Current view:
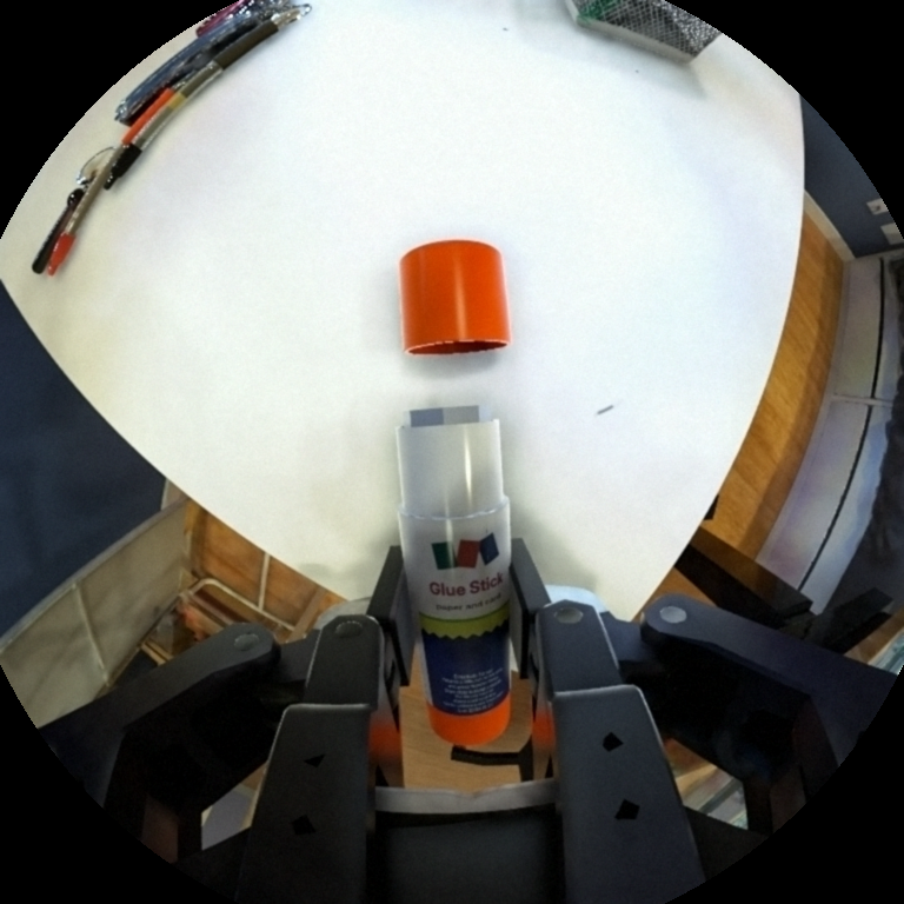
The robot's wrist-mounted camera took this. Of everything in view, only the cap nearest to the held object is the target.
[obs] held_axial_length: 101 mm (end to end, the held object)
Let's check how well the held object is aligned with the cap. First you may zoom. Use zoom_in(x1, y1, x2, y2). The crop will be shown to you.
zoom_in(190, 250, 650, 710)
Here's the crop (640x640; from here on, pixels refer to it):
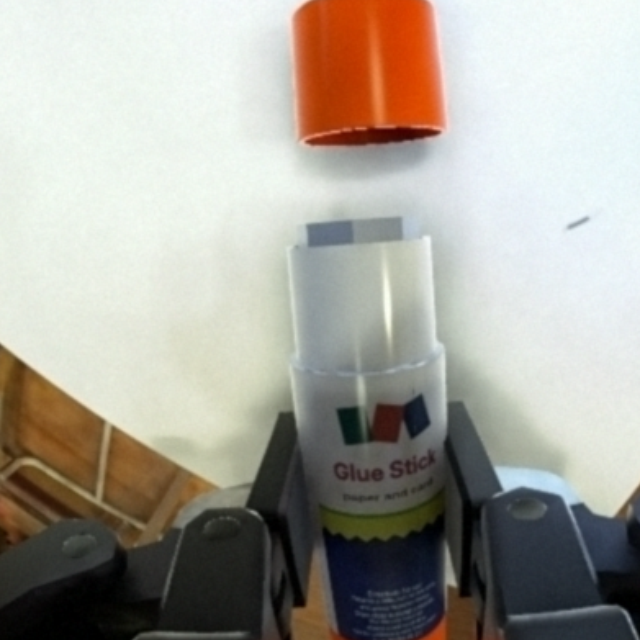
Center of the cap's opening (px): [372, 137]

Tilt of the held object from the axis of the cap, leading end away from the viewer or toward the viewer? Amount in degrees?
Away, 4°

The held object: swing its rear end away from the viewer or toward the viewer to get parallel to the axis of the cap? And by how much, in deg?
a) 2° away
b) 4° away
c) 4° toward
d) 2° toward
b
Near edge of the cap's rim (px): [374, 127]

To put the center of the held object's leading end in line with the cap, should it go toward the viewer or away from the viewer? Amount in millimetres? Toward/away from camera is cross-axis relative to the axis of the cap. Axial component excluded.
Can't tell exactly from this view: somewhere between 2.0 mm away and 13.0 mm away. A closer look or another angle would help.
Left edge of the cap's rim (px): [303, 143]
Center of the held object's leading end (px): [356, 220]
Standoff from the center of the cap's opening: 14.9 mm
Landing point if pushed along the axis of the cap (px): [350, 134]
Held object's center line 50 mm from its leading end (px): [376, 483]
